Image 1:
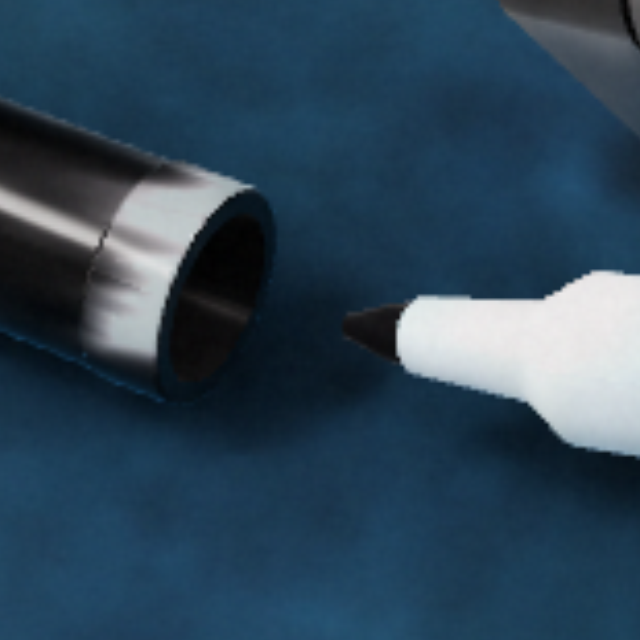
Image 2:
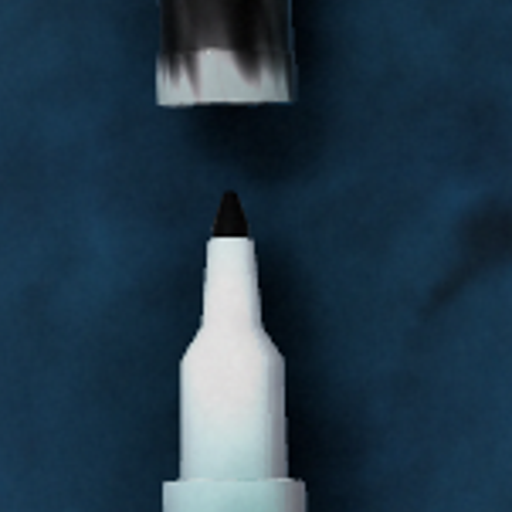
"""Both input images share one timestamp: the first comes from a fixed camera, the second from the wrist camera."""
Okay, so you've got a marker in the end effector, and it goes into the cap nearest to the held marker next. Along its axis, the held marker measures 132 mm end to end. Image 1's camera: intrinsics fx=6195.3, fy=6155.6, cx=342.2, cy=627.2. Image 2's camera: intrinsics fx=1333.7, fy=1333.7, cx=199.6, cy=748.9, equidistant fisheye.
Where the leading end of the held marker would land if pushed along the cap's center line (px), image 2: (228, 104)
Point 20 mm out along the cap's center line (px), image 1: (471, 398)
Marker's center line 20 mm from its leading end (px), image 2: (232, 360)
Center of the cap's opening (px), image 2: (226, 104)
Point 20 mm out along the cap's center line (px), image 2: (229, 271)
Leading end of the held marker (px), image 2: (230, 192)
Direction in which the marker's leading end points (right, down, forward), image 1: [-0.80, -0.14, 0.59]
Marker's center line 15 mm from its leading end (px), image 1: (529, 350)
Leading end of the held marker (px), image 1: (348, 326)
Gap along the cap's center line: 1.05 cm
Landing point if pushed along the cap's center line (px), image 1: (216, 274)
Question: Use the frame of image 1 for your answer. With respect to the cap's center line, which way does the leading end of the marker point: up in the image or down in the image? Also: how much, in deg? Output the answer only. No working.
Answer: 11 deg down
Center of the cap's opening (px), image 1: (217, 298)
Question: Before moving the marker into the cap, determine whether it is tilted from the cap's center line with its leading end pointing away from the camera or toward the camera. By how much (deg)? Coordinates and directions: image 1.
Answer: 15 deg away
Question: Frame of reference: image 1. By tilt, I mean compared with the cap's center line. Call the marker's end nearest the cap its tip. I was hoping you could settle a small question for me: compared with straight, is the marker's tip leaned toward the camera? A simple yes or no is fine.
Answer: No
